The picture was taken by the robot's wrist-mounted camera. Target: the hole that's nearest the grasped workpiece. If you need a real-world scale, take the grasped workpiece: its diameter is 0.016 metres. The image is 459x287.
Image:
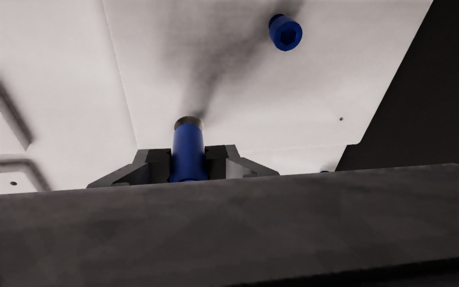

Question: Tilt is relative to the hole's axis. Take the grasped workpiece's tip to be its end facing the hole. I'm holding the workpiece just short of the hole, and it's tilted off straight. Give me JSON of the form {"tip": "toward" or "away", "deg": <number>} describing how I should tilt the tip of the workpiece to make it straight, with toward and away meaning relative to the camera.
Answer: {"tip": "toward", "deg": 13}
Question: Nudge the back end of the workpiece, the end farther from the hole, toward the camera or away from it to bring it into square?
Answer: Away from it
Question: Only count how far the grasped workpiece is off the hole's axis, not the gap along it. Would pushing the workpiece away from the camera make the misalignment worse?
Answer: No
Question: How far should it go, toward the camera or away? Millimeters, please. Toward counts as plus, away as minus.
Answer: -2 mm
